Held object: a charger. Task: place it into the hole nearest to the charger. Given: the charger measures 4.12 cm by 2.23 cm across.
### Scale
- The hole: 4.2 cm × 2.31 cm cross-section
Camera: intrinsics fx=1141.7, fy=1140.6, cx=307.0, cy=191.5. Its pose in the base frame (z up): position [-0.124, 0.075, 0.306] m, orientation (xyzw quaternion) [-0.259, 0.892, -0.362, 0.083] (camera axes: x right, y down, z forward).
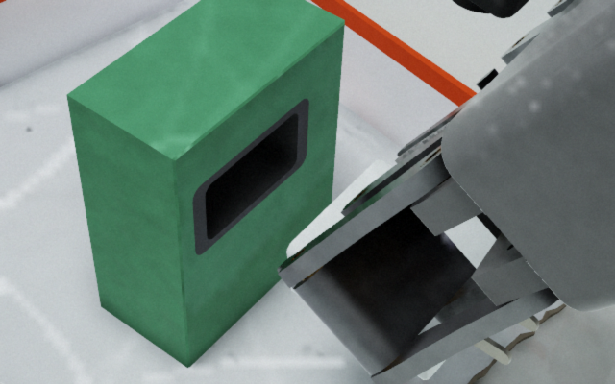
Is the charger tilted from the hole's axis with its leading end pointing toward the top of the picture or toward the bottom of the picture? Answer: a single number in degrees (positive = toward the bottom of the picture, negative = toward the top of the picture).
-1

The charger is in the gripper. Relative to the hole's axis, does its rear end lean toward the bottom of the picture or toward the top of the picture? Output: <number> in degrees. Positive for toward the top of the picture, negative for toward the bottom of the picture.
-1

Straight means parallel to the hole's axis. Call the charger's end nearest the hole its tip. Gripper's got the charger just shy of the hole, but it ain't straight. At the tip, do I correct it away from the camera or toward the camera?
Toward

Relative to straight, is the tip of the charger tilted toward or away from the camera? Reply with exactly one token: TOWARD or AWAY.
AWAY

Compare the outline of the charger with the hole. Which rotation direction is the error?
Counterclockwise

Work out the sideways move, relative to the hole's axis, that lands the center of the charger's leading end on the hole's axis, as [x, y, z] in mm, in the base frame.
[-0.1, -0.8, -1.4]

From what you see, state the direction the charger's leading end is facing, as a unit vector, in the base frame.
[0.99, -0.16, -0.02]

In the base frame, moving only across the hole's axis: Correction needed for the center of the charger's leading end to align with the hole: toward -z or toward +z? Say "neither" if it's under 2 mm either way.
neither

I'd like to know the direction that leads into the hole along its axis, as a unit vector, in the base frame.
[0.99, -0.11, 0.00]

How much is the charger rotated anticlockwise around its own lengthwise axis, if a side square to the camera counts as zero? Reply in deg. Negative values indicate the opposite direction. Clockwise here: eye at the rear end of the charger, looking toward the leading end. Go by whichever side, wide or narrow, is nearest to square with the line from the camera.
-30

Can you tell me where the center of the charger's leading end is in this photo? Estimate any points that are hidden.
(334, 223)

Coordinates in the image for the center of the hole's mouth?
(253, 175)

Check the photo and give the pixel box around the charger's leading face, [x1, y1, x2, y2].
[283, 154, 379, 293]

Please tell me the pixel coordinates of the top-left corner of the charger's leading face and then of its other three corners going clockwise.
(283, 246), (379, 154), (379, 203), (289, 293)

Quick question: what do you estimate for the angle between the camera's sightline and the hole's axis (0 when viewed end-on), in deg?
64°

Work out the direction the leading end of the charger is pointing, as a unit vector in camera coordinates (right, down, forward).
[-0.76, -0.47, 0.44]

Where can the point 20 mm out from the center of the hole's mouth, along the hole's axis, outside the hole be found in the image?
(307, 208)

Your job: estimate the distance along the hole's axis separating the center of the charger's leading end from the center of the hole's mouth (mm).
30.4 mm

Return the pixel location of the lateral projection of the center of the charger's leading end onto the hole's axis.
(336, 225)

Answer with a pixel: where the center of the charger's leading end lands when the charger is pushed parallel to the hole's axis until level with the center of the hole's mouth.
(251, 174)
